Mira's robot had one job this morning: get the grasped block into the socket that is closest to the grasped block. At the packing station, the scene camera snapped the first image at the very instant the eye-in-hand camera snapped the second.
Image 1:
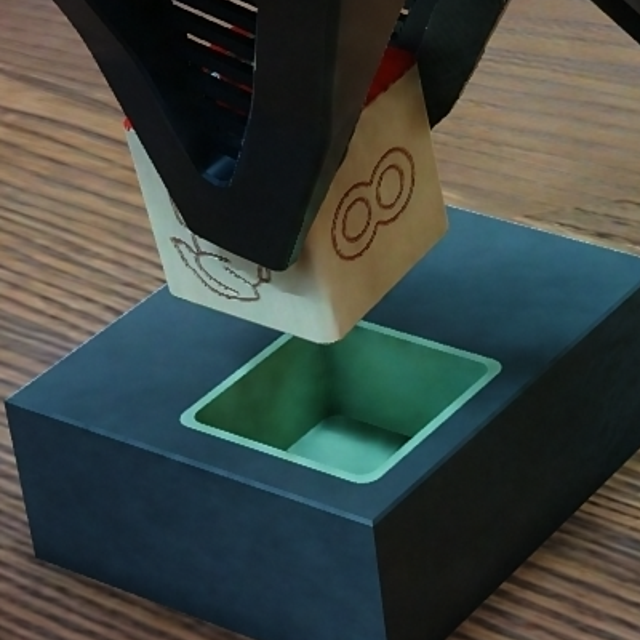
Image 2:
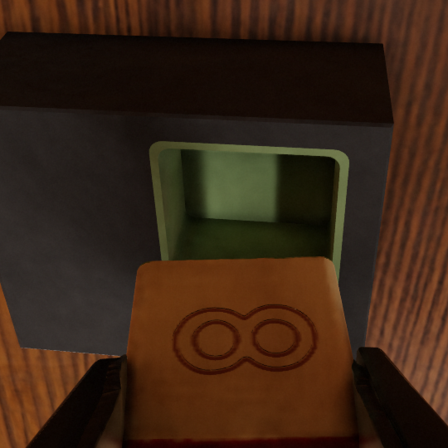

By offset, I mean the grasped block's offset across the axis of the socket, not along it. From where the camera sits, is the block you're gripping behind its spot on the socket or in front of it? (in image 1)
Behind
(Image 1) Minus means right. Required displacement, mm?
-2.1 mm
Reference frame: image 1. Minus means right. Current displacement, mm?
2.1 mm
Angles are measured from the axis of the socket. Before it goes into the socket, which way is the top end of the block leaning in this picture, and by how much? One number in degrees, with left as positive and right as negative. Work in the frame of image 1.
5°
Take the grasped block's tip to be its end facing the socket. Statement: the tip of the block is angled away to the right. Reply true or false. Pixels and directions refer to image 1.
true
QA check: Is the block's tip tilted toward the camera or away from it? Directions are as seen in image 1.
The tip is tilted 7° away from the camera.
